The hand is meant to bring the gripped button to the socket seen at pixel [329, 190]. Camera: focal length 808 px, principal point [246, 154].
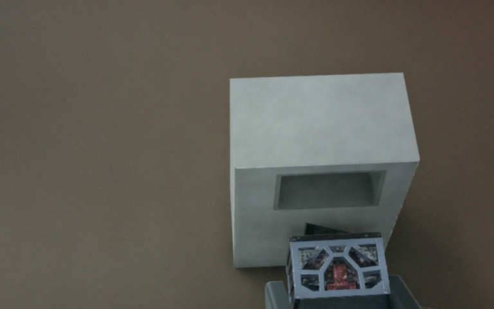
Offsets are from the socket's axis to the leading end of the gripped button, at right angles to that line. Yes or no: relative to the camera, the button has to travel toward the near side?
Yes
